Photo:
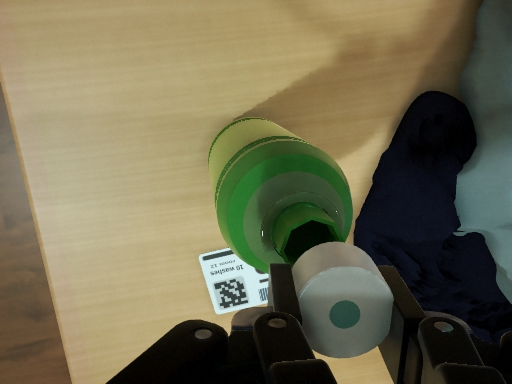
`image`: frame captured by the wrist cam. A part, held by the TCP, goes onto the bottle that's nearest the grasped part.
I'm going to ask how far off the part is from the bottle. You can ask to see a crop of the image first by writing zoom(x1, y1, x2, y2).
zoom(240, 190, 410, 360)
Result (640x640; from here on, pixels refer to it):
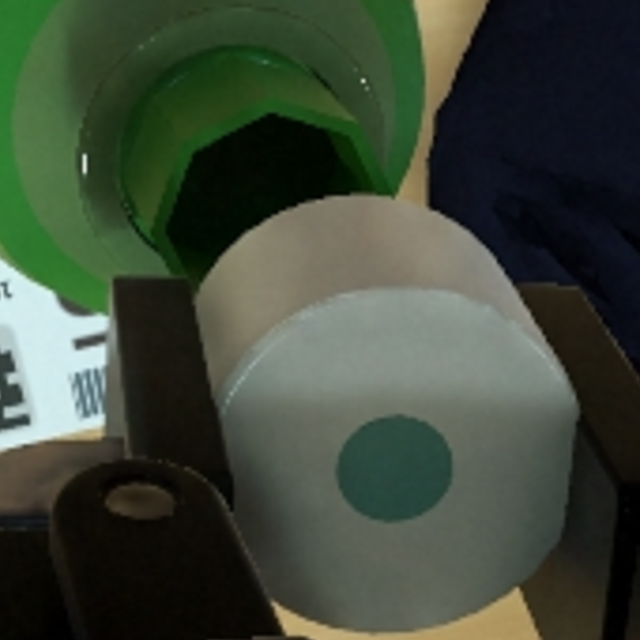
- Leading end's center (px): (350, 352)
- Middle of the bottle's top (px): (275, 219)
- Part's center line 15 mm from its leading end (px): (381, 434)
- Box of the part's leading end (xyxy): [180, 191, 521, 505]
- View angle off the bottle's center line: 23.5°
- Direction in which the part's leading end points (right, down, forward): [-0.02, -0.26, 0.96]
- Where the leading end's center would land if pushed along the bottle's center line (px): (292, 266)
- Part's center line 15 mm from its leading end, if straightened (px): (401, 426)
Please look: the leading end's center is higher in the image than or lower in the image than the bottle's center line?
Lower
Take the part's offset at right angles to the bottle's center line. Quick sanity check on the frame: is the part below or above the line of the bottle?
Below
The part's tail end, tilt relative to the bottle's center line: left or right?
Left
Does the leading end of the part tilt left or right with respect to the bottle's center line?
Right
